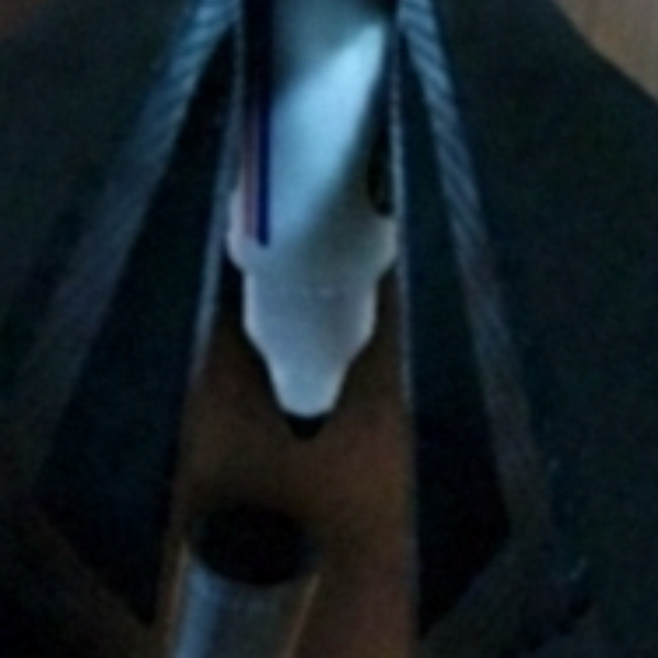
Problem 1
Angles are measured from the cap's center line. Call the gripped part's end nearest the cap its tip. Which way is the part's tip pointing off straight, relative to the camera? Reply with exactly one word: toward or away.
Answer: away
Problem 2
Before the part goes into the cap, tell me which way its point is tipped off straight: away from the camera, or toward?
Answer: Away
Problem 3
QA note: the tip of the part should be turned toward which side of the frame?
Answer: Left
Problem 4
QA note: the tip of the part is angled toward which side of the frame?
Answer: Right
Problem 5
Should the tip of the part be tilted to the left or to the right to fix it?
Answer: The tip should be tilted to the left.
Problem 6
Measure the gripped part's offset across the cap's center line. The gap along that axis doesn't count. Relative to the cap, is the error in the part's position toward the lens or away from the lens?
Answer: Away from the lens
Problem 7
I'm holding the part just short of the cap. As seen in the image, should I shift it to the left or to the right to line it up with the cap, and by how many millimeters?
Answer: To the left, 2.4 mm
